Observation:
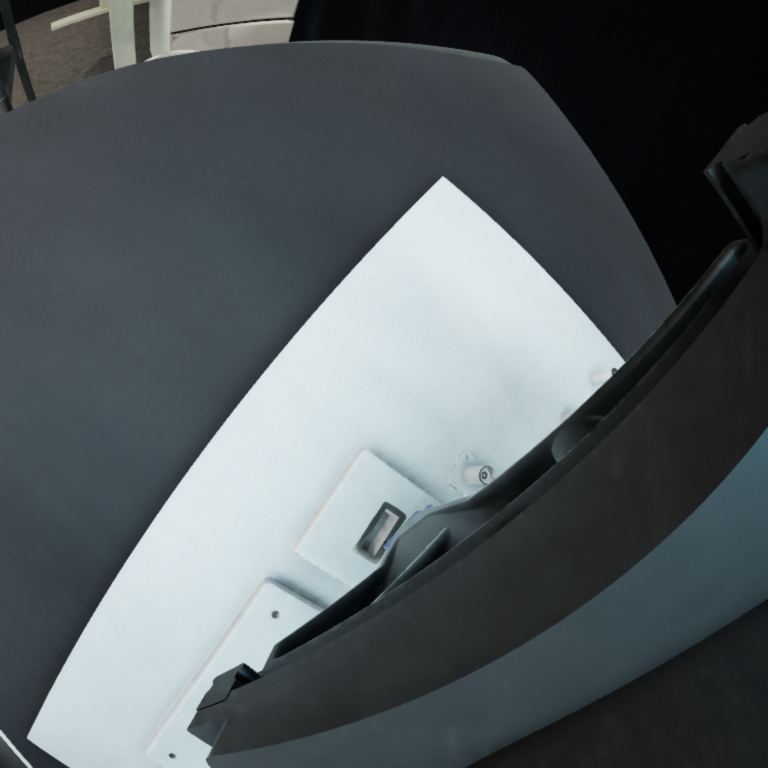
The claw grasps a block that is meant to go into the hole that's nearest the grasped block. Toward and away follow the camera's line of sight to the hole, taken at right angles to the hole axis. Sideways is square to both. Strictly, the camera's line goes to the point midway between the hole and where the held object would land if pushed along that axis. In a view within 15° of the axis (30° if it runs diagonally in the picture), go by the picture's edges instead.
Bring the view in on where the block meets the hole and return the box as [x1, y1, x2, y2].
[360, 470, 470, 580]
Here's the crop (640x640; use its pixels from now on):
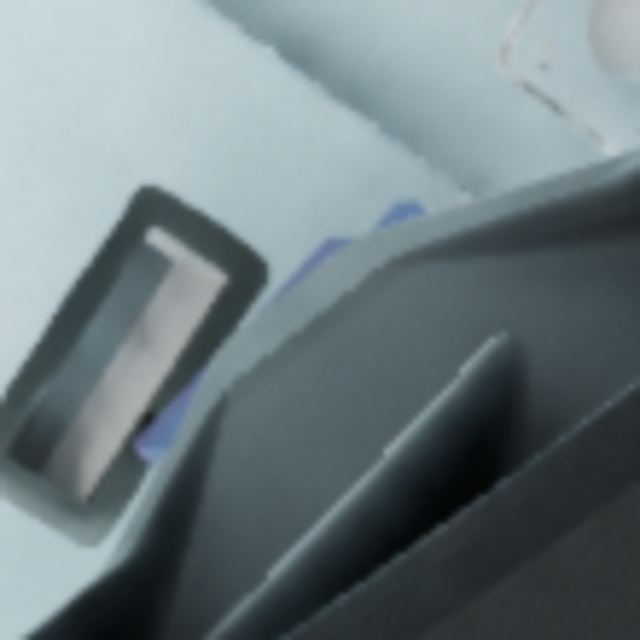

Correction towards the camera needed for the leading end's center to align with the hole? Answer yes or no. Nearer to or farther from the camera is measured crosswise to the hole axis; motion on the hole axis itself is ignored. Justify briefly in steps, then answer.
Leading end at (265, 375), hole at (120, 366)
Gap along the axis ≈ 17.2 mm
Pushed straight in, it lands at (162, 337)
Its miss has a component of 28.2 px away from the camera
Scale that way ≈ 13.23 px/mm
Offset = 28.2 / 13.23 = 2.1 mm
Answer: Yes

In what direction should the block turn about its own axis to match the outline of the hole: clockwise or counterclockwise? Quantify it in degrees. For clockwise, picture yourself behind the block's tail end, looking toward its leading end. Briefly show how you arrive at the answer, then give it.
Across its leading end, its midline runs from (166, 480) to (359, 272)
Matched to the hole, that would run from (192, 501) to (335, 251)
So it's rolled about 14° clockwise
Answer: 14° counterclockwise

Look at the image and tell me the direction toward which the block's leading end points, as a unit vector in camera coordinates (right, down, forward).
[-0.36, 0.30, 0.88]
